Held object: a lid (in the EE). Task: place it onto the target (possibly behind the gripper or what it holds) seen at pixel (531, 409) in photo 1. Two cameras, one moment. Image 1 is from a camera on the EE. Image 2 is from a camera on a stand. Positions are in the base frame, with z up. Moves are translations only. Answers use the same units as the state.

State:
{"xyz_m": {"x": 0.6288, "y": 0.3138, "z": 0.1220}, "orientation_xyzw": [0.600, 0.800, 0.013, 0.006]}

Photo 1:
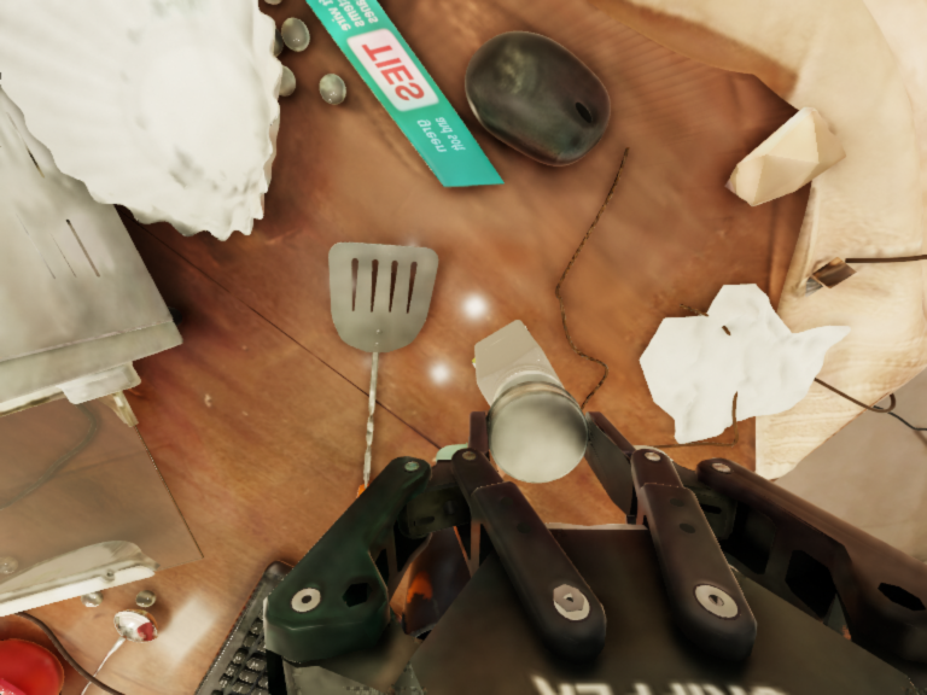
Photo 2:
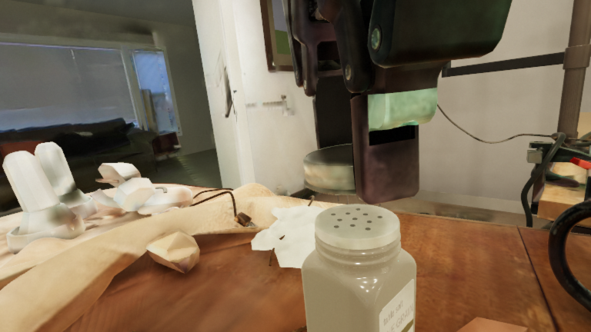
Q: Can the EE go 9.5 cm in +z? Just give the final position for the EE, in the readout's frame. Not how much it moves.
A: {"x": 0.6288, "y": 0.3138, "z": 0.2170}
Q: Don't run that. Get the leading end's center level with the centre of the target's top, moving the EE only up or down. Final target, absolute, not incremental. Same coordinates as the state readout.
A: {"x": 0.6288, "y": 0.3138, "z": 0.1008}
